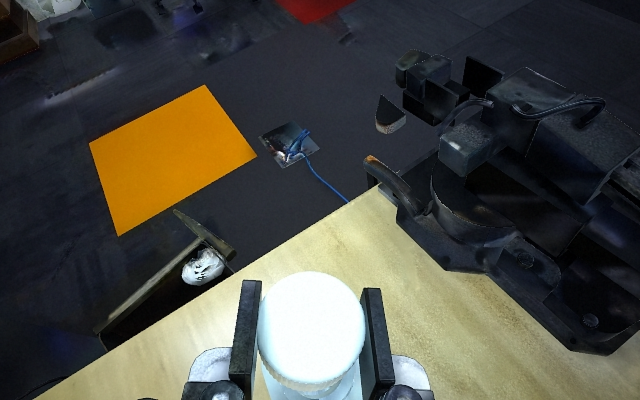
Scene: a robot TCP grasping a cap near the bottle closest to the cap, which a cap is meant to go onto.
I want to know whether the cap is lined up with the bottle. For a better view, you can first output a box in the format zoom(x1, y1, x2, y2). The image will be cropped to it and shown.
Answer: zoom(210, 210, 400, 400)
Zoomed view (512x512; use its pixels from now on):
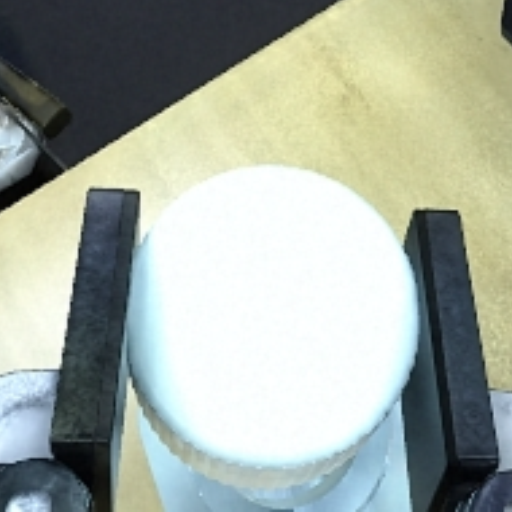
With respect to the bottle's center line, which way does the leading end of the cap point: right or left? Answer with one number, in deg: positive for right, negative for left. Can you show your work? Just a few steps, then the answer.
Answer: Leading end at [265, 339]
20 mm back along its center line: [273, 304]
If it were straight, that would be at [236, 298]
The difference has a component of 36.3 px right
At about 7.36 px/mm, that's 36.3 / 7.36 = 4.9 mm
Its rear end leans asin(4.9 / 20) = 14° that way, so its leading end points left
=> -14
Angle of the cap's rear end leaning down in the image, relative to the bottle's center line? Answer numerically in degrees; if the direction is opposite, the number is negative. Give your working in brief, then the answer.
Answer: Leading end at [265, 339]
20 mm back along its center line: [273, 304]
If it were straight, that would be at [236, 298]
The difference has a component of 6.3 px down in the image
At about 7.52 px/mm, that's 6.3 / 7.52 = 0.8 mm
Its rear end leans asin(0.8 / 20) = 2° that way, so its leading end points up in the image
=> 2
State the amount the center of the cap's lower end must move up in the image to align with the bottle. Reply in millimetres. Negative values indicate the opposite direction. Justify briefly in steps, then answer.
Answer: Leading end at [265, 339], bottle at [274, 410]
Gap along the axis ≈ 33.8 mm
Pushed straight on, it lands at [302, 392]
Its miss has a component of 17.1 px up in the image
Scale that way ≈ 6.03 px/mm
Offset = 17.1 / 6.03 = 2.8 mm
=> -2.8
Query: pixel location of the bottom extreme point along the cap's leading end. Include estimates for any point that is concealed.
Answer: [262, 491]
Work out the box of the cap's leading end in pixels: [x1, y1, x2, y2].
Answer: [127, 208, 399, 489]
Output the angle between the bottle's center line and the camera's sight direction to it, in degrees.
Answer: 16°
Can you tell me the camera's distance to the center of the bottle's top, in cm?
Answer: 19.6 cm
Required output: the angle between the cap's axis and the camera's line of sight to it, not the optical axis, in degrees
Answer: 13°
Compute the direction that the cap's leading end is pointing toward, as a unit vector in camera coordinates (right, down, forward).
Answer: [-0.08, 0.53, 0.84]
